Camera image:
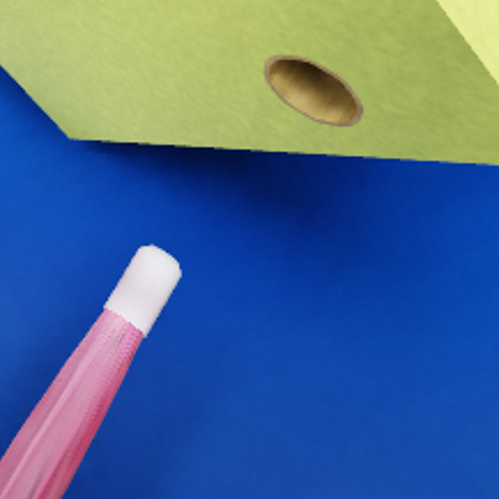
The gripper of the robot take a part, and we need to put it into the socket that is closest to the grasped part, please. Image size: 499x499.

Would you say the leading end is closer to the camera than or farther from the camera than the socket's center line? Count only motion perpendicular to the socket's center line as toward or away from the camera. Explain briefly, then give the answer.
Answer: Leading end at (165, 253), socket at (311, 91)
Gap along the axis ≈ 24.2 mm
Pushed straight in, it lands at (274, 88)
Its miss has a component of 16.9 px farther from the camera
Scale that way ≈ 4.27 px/mm
Offset = 16.9 / 4.27 = 4.0 mm
Final answer: Farther
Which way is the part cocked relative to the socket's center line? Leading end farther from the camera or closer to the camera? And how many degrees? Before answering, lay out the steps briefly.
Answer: If it were straight, the part would be seen about 73° from end-on
It's seen about 79° from end-on
Its tail end leans 79 - 73 = 6° farther from the camera, so its leading end points closer to the camera
Final answer: Closer, 6°
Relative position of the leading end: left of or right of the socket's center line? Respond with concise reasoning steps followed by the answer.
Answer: Leading end at (165, 253), socket at (311, 91)
Gap along the axis ≈ 24.2 mm
Pushed straight in, it lands at (274, 88)
Its miss has a component of 32.8 px left
Scale that way ≈ 9.06 px/mm
Offset = 32.8 / 9.06 = 3.6 mm
Final answer: Left
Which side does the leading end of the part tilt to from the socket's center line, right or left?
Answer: Left
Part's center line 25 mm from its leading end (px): (34, 474)
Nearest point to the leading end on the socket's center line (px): (200, 265)
